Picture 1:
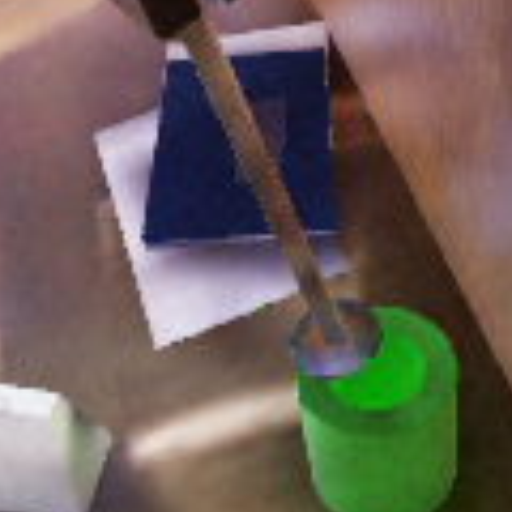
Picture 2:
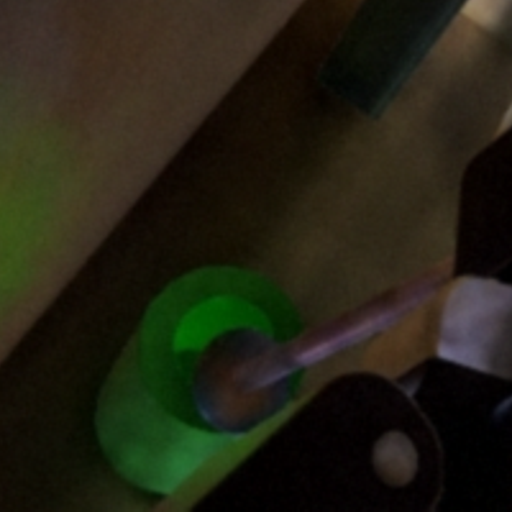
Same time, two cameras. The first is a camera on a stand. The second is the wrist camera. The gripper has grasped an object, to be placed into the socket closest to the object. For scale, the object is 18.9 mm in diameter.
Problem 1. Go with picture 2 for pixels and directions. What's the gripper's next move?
Tilt the object's top 8 degrees left and 6 degrees up in the image, pivoting on its bottom. Move the object 2.9 mm left and 7.7 mm up in the image. Then slide it straight in.
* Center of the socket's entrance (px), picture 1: [374, 368]
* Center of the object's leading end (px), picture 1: [337, 341]
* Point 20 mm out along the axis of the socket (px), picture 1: [369, 307]
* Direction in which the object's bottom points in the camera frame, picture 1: [0.31, 0.57, 0.76]
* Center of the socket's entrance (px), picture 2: [226, 346]
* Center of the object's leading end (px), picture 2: [240, 380]
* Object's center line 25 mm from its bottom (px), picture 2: [298, 351]
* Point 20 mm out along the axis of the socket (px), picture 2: [256, 306]
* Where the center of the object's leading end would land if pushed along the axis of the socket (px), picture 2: [233, 388]
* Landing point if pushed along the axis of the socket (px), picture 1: [339, 354]
